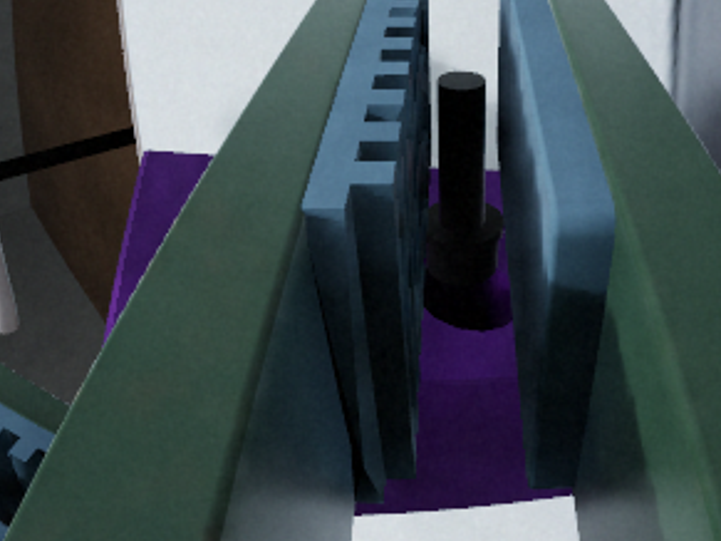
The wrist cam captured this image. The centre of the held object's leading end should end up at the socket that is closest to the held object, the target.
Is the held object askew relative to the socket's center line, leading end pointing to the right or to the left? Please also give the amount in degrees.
12° right
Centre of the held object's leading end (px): (461, 263)
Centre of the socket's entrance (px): (468, 292)
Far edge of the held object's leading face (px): (467, 242)
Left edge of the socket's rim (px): (416, 278)
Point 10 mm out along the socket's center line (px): (487, 227)
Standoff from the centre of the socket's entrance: 4.3 mm
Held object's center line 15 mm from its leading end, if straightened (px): (490, 155)
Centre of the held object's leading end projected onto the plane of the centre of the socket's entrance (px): (454, 290)
